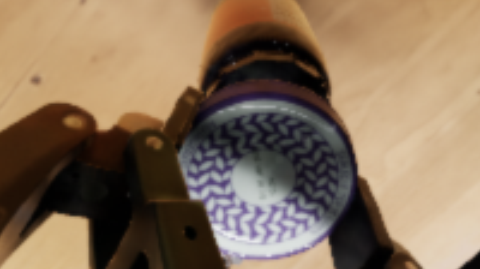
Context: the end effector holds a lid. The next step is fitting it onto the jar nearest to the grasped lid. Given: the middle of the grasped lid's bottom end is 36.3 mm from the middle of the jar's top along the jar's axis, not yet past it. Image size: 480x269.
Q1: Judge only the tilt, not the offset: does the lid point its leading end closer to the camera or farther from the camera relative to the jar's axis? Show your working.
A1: If it were straight, the lid would be seen about 39° from end-on
It's seen about 34° from end-on
Its tail end leans 39 - 34 = 5° closer to the camera, so its leading end points farther from the camera
Answer: farther
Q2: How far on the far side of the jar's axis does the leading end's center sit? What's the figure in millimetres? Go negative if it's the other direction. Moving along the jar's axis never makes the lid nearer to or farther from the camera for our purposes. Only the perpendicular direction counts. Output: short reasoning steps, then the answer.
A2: Leading end at (263, 164), jar at (268, 118)
Gap along the axis ≈ 36.3 mm
Pushed straight on, it lands at (259, 111)
Its miss has a component of 7.9 px closer to the camera
Scale that way ≈ 1.89 px/mm
Offset = 7.9 / 1.89 = 4.2 mm
Answer: -4.2
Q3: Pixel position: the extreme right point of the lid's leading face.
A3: (353, 155)
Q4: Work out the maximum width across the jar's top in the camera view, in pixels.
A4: 128 px
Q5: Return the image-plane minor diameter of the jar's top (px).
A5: 110 px
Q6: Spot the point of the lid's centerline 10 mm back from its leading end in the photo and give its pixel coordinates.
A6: (263, 181)
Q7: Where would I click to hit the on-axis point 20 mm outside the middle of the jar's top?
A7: (271, 144)
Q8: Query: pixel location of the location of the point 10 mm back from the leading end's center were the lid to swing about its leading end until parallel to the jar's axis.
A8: (265, 183)
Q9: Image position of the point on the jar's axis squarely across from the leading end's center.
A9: (274, 172)
